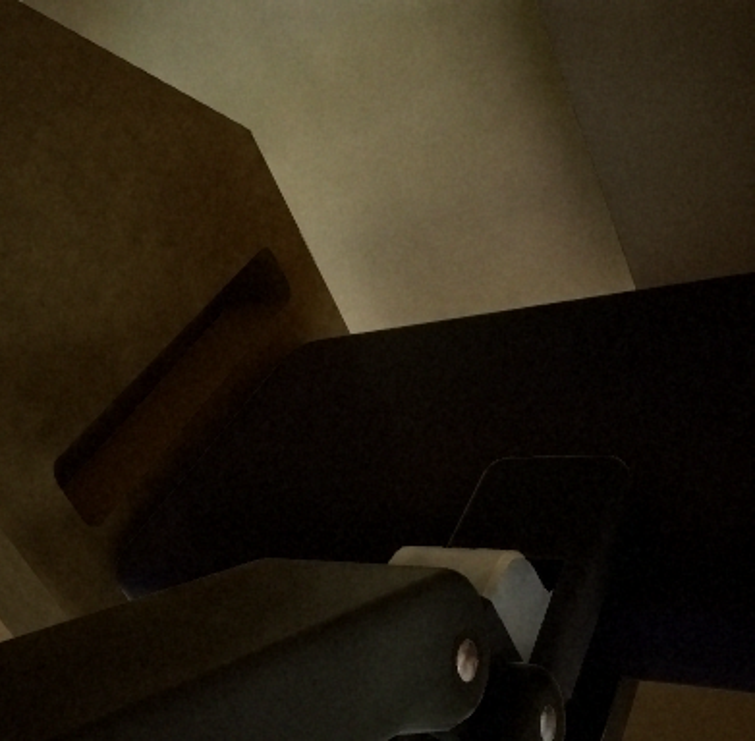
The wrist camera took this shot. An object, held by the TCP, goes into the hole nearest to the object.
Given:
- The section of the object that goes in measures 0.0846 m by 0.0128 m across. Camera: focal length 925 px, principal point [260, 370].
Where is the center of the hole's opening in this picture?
[190, 371]
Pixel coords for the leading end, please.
[218, 463]
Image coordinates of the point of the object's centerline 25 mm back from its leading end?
[302, 459]
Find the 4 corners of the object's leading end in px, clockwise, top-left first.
[286, 349], [305, 385], [134, 603], [106, 563]
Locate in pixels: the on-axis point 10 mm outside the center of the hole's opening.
[221, 367]
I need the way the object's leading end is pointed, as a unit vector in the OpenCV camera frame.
[-0.74, 0.10, 0.66]
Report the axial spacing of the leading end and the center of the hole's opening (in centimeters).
0.30
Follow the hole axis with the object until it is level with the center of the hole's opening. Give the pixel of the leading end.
[209, 463]
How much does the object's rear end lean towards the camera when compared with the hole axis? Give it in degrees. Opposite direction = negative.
+1
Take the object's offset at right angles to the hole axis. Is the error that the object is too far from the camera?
Yes
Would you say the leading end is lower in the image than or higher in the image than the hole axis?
Lower
